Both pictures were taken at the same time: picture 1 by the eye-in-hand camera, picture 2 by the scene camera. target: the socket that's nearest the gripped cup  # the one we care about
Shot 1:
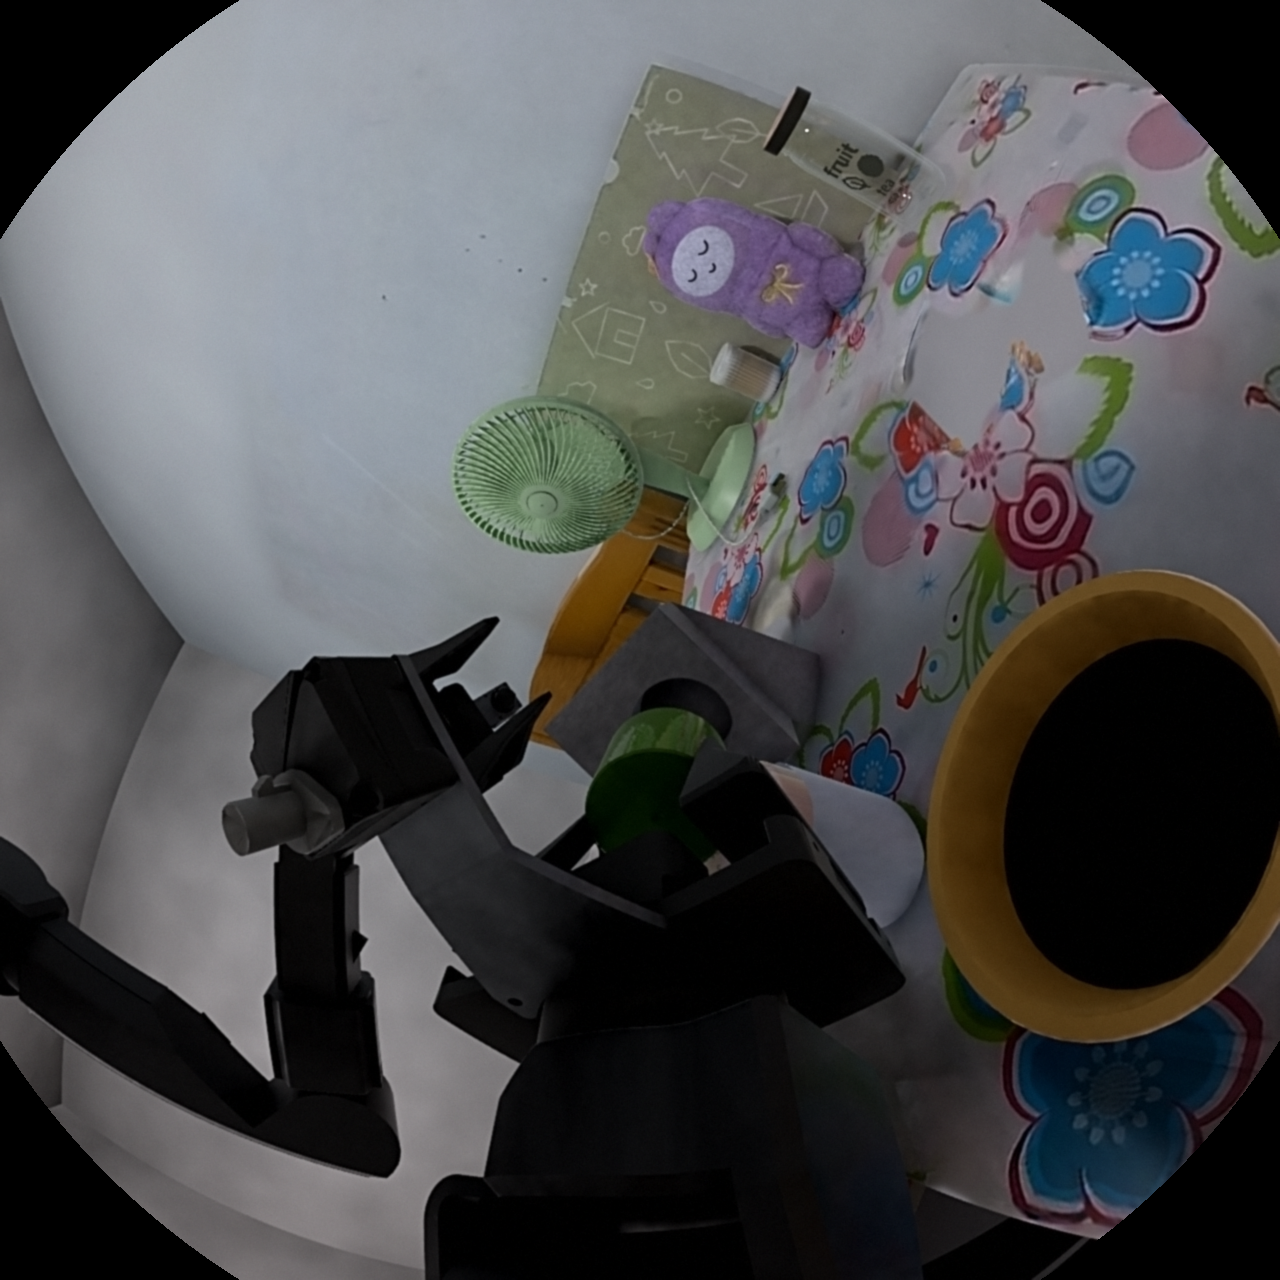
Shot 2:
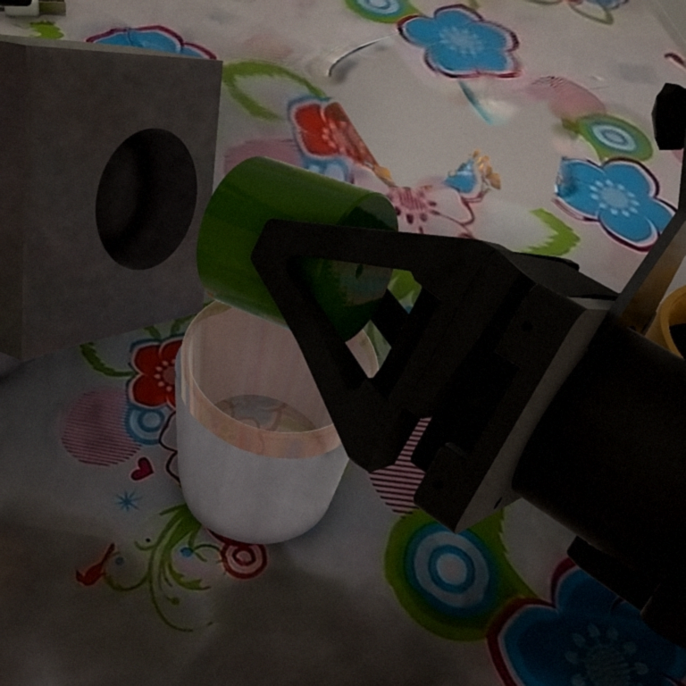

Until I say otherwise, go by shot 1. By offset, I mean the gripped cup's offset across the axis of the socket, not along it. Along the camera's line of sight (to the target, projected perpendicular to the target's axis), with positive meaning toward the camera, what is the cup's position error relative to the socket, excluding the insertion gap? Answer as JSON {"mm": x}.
{"mm": -2}
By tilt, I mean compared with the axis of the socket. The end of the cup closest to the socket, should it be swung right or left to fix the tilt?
It should be swung right.
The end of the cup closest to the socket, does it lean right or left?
It leans left.
